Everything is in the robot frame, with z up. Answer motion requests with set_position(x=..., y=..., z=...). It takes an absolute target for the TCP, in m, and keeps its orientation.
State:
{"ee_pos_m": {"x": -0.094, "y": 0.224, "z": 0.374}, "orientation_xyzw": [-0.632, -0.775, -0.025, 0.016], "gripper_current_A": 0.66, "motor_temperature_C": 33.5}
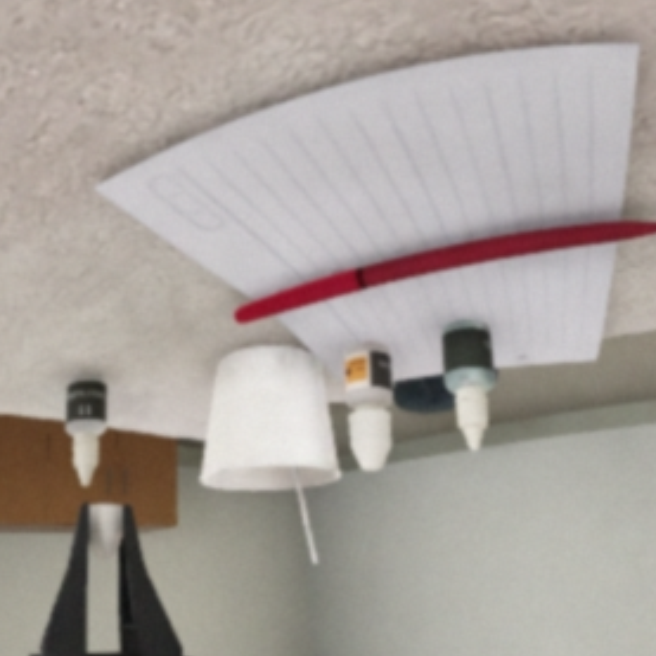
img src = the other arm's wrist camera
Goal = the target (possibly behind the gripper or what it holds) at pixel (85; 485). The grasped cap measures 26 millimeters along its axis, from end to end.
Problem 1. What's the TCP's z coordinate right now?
0.374 m
